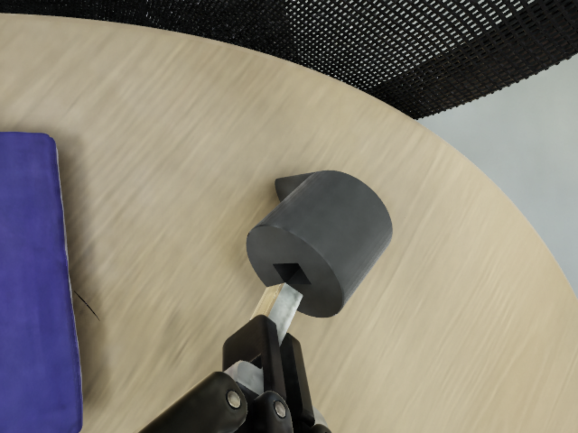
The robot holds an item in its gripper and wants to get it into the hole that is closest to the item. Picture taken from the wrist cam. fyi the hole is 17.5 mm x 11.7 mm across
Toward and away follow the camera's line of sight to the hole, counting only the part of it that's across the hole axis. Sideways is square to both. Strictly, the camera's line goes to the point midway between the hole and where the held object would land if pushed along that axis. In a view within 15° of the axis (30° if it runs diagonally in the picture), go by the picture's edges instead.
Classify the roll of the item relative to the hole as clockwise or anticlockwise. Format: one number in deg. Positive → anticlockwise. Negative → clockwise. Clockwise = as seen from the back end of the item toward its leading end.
12

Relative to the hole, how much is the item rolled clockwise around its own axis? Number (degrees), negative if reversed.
-12

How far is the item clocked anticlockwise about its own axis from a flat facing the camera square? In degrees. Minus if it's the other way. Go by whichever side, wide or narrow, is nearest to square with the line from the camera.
-24

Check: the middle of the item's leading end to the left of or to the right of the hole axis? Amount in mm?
right, 2.5 mm

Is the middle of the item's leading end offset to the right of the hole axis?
yes

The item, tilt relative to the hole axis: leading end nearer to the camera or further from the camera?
nearer

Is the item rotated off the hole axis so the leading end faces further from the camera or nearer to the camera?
nearer

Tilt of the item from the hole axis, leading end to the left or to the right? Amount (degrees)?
left, 15°

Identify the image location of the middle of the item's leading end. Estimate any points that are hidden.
[284, 290]

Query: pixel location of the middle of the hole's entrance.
[291, 273]

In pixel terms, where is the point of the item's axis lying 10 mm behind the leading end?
[274, 311]

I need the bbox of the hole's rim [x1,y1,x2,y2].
[272, 262, 311, 284]

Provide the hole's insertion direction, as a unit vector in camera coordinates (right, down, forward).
[0.58, -0.56, 0.59]

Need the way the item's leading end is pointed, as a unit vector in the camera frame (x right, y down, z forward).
[0.40, -0.76, 0.51]

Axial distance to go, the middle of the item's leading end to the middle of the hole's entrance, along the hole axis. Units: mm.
8.3 mm

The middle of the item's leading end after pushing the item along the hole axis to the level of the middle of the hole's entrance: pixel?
[295, 277]

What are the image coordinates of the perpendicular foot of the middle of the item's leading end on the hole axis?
[280, 286]
